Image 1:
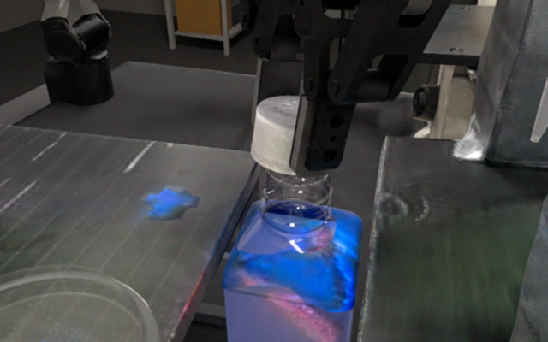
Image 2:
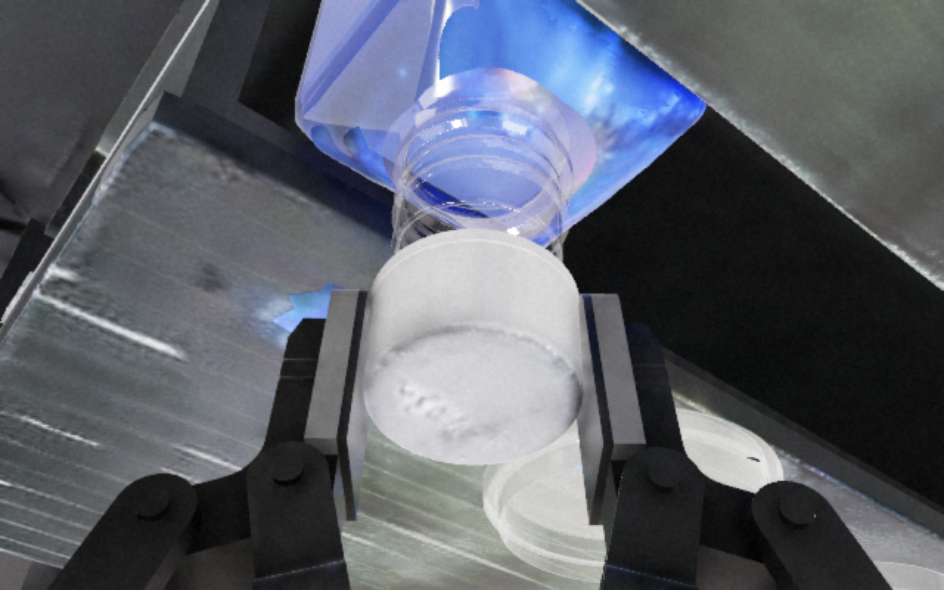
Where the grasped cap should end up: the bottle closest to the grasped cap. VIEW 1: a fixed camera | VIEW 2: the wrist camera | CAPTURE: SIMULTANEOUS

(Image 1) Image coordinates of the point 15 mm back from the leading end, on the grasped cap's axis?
x=295, y=126
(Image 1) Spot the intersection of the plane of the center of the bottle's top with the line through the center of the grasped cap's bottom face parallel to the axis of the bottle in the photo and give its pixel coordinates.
x=291, y=169
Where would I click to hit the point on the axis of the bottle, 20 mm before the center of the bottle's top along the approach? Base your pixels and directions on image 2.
x=471, y=342
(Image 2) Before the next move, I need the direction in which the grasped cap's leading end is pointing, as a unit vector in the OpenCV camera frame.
[0.02, -0.69, 0.72]
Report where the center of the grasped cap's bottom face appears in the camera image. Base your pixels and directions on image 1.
x=292, y=154
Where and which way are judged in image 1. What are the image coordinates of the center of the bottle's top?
x=298, y=167
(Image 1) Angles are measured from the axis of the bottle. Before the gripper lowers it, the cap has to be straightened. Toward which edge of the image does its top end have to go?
Left
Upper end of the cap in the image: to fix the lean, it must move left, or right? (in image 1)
left
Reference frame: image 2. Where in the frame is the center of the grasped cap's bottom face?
x=474, y=308
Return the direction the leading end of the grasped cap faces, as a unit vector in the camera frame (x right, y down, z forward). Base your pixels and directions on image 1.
[-0.10, 0.86, 0.50]
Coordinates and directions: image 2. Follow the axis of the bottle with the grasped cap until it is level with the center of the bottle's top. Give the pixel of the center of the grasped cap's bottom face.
x=476, y=274
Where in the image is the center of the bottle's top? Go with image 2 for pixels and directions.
x=475, y=262
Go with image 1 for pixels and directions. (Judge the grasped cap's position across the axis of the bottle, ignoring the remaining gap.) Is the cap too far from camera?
No
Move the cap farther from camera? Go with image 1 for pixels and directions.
Yes
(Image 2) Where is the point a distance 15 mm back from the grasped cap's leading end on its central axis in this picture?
x=473, y=366
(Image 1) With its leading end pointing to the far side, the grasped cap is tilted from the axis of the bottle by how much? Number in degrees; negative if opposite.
-2
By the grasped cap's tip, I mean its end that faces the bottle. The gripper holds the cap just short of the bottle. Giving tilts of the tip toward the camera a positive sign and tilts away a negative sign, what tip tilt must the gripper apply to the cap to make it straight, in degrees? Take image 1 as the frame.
-2°
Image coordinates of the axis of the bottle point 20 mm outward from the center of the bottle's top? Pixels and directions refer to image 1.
x=299, y=132
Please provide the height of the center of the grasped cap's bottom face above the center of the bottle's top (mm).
8.8
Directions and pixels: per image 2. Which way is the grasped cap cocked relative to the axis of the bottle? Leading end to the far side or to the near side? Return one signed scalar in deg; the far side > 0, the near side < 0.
6
